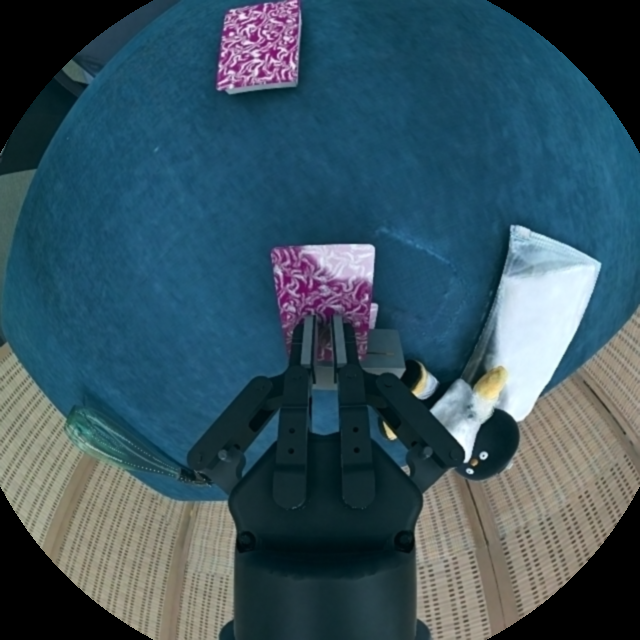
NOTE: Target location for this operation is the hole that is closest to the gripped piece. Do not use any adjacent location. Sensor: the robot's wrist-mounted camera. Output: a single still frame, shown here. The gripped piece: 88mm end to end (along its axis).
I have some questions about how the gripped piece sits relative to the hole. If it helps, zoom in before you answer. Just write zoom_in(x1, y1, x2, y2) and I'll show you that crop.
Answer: zoom_in(250, 200, 440, 390)
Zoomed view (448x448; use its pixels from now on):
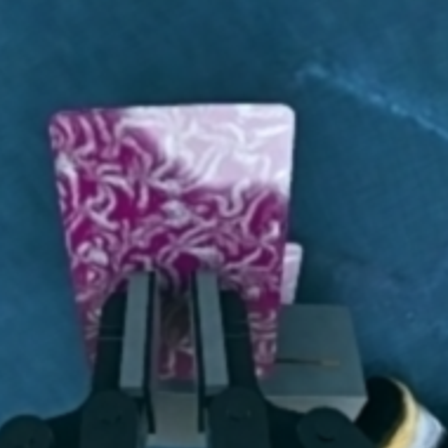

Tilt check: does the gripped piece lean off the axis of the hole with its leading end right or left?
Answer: right

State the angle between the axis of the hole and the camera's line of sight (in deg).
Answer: 36°

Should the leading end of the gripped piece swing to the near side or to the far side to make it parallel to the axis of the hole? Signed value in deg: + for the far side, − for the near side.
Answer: 10

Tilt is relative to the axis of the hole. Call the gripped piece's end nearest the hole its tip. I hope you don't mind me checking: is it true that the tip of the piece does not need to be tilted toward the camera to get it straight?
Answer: Yes

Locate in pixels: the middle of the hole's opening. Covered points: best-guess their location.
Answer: (237, 359)

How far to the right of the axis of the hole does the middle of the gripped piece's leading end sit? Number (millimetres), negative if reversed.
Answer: -16.7

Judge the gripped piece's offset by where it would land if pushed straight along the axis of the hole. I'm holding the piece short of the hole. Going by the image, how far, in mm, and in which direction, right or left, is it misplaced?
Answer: 16.7 mm, left

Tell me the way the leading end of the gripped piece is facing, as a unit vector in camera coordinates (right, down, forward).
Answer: [0.04, 0.80, 0.60]

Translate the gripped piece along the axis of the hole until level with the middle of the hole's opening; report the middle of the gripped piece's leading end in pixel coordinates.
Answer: (180, 385)

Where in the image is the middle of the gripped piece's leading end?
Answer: (180, 379)

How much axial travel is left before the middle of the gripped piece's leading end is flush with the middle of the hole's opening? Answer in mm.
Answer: 3.5 mm

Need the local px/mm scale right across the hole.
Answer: 3.0

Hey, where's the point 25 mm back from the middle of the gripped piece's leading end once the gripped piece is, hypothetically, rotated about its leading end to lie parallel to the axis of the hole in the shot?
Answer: (186, 331)

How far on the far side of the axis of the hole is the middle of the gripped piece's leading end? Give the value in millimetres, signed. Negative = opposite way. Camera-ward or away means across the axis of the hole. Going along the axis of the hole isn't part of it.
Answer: -14.0

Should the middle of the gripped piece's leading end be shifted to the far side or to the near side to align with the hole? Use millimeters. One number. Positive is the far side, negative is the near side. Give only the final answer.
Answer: 14.0

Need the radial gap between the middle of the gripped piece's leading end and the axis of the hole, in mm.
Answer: 21.8 mm

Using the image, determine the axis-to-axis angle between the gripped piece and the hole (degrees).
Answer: 12°
